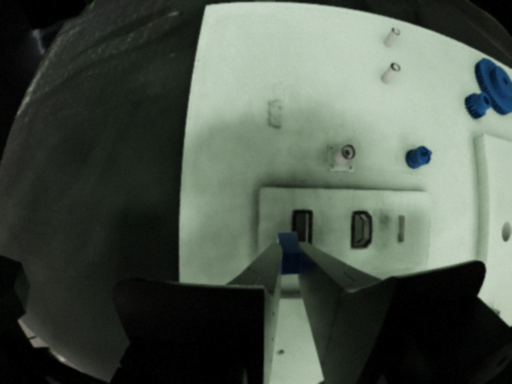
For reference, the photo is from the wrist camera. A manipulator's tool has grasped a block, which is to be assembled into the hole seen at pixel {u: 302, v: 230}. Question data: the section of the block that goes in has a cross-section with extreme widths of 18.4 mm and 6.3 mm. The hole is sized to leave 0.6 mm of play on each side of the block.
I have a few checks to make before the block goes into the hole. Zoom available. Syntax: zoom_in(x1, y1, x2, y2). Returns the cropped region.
zoom_in(220, 200, 340, 320)
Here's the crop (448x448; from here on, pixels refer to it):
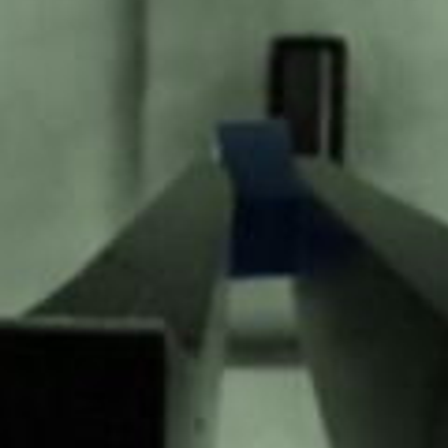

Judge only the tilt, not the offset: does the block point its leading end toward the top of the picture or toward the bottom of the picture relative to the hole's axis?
Up

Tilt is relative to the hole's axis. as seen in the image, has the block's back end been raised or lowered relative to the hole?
it's been lowered.

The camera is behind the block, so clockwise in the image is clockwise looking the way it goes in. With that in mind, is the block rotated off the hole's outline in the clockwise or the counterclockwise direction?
It's rotated off in the counterclockwise direction.

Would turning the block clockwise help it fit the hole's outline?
Yes.

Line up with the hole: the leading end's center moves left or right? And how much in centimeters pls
Right, 1.04 cm

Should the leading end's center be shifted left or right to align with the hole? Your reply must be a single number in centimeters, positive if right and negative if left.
1.04

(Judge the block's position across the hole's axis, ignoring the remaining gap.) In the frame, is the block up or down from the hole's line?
It's down from the line in the frame.

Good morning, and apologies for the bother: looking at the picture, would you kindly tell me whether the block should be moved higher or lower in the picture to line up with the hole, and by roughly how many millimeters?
Higher, by 8.3 mm
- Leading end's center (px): [243, 178]
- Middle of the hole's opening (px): [306, 114]
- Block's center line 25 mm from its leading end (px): [261, 233]
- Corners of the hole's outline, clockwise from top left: [284, 50], [332, 51], [328, 177], [280, 177]
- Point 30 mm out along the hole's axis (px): [343, 134]
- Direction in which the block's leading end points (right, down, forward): [0.03, -0.03, 1.00]
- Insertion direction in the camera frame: [0.05, 0.08, 1.00]
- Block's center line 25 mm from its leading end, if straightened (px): [259, 211]
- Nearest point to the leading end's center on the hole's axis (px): [315, 119]
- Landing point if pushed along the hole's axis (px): [238, 169]
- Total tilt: 6.3°
